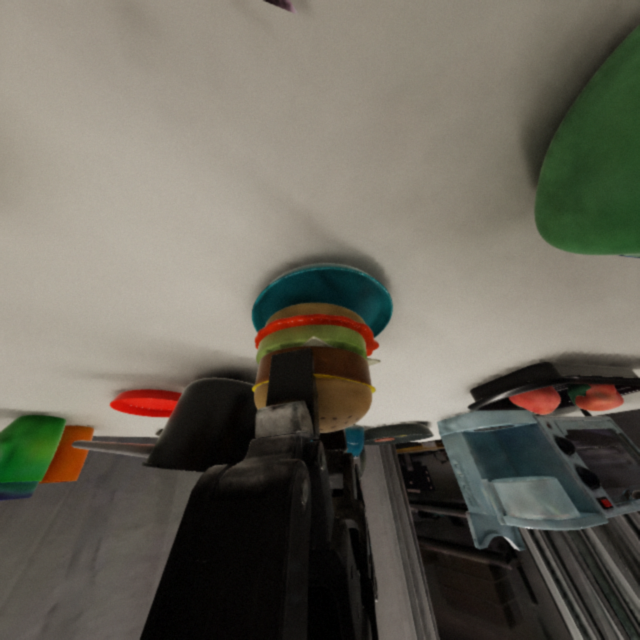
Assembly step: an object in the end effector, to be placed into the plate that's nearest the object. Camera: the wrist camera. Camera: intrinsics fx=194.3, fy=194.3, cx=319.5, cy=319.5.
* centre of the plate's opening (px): [323, 323]
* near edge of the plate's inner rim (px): [319, 269]
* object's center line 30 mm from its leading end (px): [316, 372]
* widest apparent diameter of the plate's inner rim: 137 px
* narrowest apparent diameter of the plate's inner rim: 84 px
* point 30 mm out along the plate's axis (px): [326, 361]
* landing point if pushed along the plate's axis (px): [317, 325]
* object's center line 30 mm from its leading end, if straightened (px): [320, 370]
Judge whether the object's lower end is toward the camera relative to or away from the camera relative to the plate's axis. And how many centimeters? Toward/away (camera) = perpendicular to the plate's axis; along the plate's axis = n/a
away, 0.10 cm
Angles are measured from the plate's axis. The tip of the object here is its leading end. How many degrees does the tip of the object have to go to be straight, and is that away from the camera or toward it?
5°, away from the camera
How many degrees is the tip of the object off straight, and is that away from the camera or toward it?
5°, toward the camera
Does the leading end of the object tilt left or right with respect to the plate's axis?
right
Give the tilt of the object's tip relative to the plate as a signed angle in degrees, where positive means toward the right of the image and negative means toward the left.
+5°
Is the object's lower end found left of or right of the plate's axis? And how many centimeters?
left, 0.46 cm
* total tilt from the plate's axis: 7°
